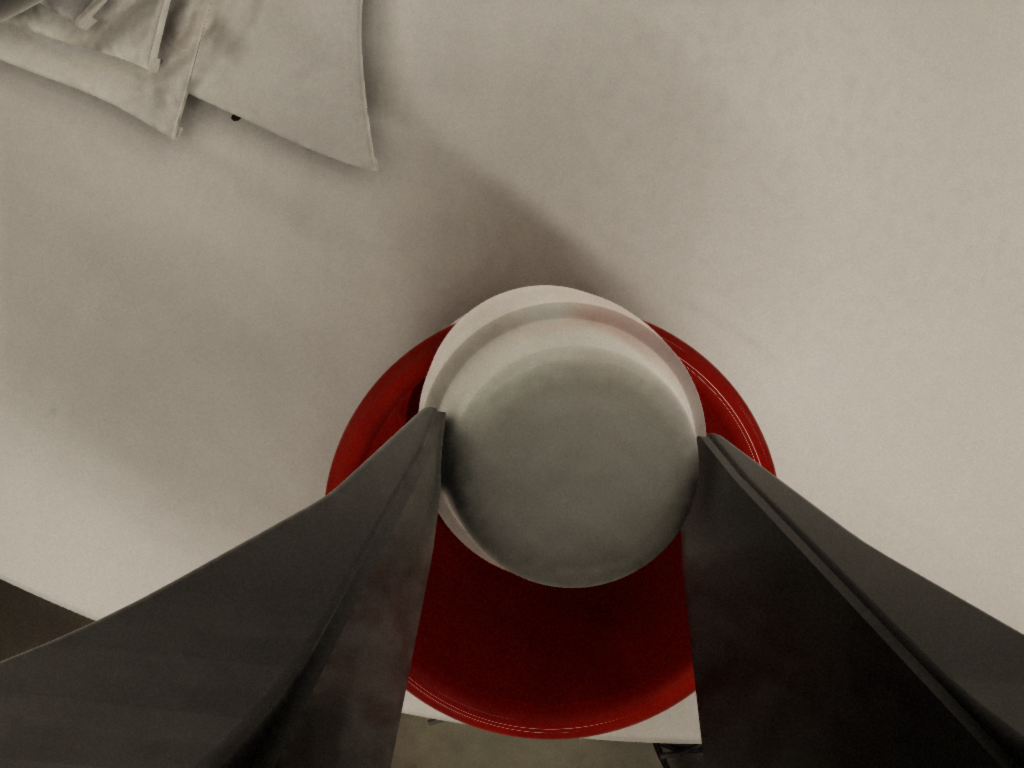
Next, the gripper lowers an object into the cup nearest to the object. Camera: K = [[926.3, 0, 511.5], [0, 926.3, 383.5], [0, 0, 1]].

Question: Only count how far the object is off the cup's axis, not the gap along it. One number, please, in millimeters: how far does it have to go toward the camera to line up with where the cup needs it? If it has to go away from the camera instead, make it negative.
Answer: -27.4 mm
